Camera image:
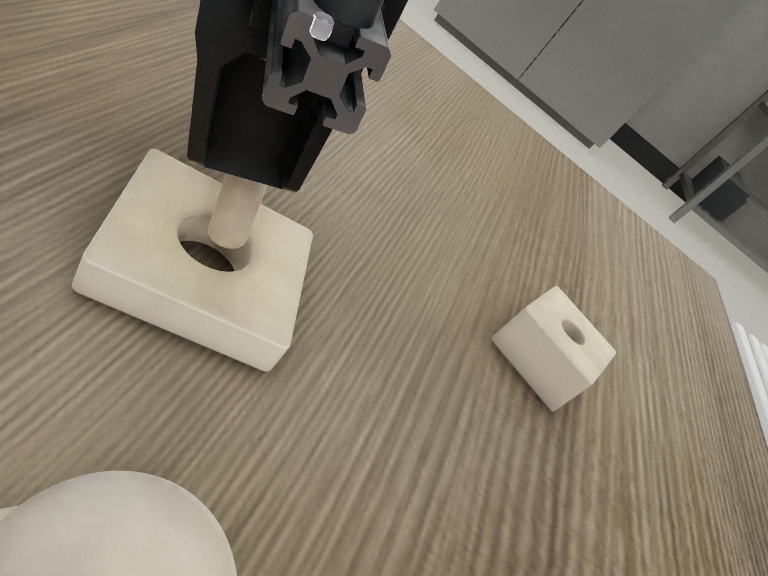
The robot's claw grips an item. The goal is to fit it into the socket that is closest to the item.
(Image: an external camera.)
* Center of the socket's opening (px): (216, 240)
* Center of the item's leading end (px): (226, 236)
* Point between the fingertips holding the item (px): (249, 148)
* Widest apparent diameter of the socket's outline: 80 px
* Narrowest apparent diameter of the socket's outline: 50 px
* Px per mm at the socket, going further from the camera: 2.8
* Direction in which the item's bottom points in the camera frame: [-0.41, 0.66, 0.62]
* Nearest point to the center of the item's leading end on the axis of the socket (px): (219, 234)
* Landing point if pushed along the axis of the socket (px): (223, 242)

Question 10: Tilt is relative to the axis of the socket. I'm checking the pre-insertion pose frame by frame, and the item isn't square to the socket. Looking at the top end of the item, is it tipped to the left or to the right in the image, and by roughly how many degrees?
To the left, about 7.9°

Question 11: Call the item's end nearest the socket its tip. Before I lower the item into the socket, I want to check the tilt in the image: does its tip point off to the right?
Yes

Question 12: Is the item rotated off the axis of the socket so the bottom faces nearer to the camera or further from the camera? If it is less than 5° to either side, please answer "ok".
ok

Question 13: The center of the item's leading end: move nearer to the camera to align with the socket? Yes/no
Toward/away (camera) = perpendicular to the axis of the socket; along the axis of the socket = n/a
Yes

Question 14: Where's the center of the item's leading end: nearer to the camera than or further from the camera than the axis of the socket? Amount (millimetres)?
Further, 1 mm
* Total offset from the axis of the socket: 2 mm
